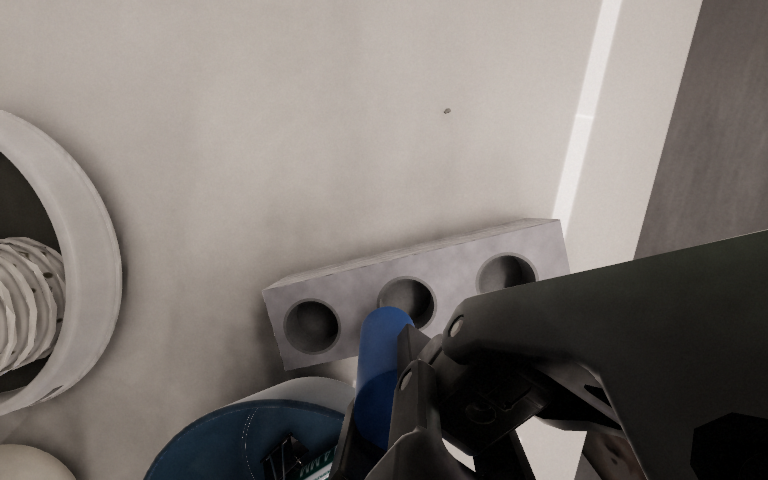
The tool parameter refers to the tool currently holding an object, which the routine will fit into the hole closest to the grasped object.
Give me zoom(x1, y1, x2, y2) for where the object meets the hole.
zoom(300, 220, 490, 410)
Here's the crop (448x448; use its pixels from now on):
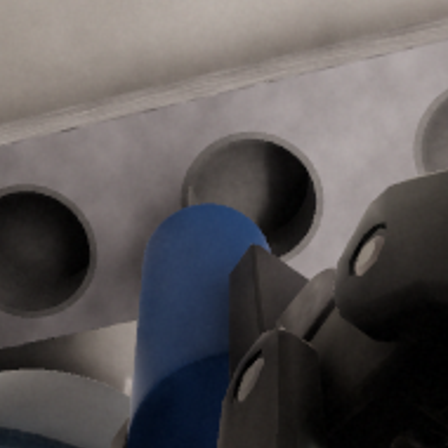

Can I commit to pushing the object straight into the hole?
No. Swing the object's back end 5.8° left, pivoting on its leading end. Shift the object 10.5 mm right and 10.8 mm closer to the camera. Then push it straight in.
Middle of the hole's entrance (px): [251, 201]
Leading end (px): [206, 264]
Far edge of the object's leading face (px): [206, 325]
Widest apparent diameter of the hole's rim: 128 px
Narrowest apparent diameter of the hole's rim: 123 px
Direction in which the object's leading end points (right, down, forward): [-0.05, -0.10, 0.99]
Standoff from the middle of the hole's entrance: 12.9 mm
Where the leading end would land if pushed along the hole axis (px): [209, 242]
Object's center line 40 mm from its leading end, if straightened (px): [197, 367]
